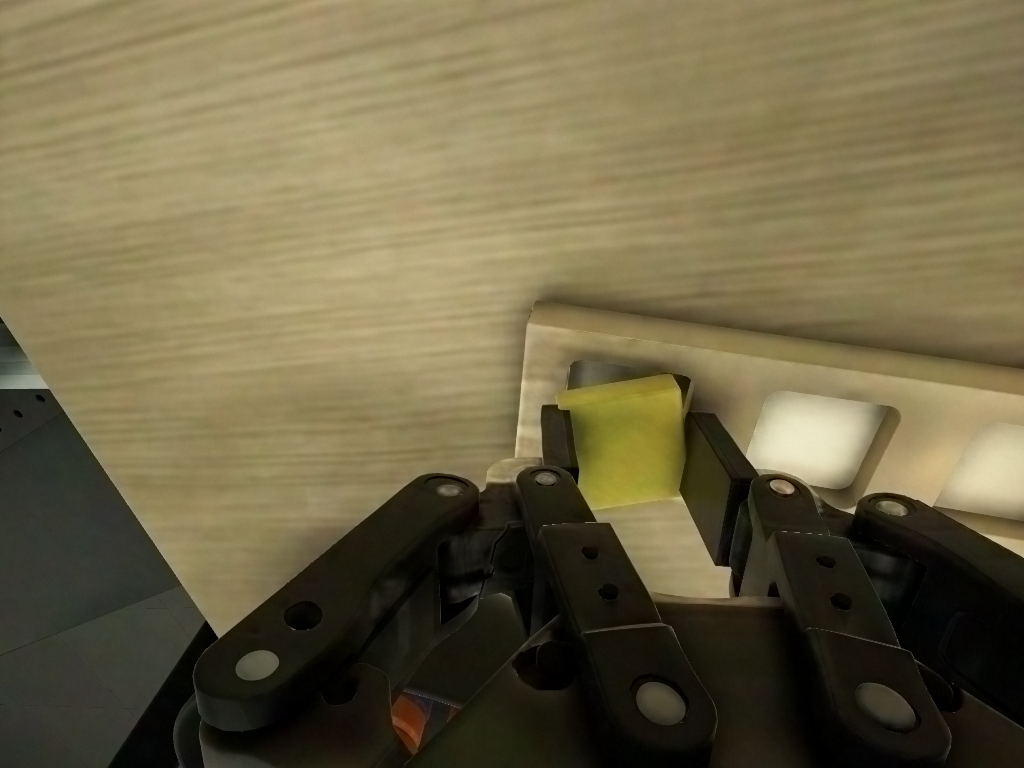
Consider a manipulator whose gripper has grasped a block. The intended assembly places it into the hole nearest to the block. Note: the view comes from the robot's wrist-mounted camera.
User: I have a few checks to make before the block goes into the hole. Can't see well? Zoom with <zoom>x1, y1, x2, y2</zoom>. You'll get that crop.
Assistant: <zoom>480, 260, 740, 520</zoom>
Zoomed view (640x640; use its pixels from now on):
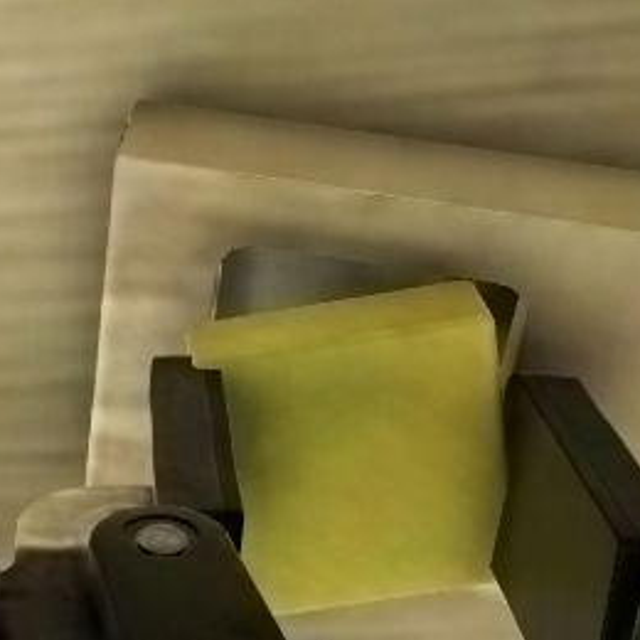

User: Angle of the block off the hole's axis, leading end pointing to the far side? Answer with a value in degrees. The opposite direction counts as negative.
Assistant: 12

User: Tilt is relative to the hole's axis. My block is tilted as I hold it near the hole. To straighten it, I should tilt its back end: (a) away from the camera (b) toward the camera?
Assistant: a

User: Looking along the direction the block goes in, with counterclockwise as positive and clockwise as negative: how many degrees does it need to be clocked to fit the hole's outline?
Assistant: -15°

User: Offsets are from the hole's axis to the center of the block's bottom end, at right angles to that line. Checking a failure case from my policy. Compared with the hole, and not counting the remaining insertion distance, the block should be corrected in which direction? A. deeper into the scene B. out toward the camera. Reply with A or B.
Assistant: A

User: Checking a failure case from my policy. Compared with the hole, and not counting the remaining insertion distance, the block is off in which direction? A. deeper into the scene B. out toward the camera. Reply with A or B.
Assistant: B

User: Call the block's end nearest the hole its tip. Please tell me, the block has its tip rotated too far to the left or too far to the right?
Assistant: Too far to the left.

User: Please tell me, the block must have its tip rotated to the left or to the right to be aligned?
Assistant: To the right.

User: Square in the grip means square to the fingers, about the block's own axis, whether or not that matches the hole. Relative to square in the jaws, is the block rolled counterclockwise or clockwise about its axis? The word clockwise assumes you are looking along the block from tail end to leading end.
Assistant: counterclockwise
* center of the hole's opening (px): (349, 398)
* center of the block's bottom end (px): (344, 429)
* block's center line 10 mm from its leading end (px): (358, 473)
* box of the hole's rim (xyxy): [186, 240, 536, 543]
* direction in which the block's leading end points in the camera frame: [0.00, -0.38, 0.92]
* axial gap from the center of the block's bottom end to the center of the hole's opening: 7.8 mm
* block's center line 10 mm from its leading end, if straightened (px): (339, 488)
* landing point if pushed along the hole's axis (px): (348, 386)
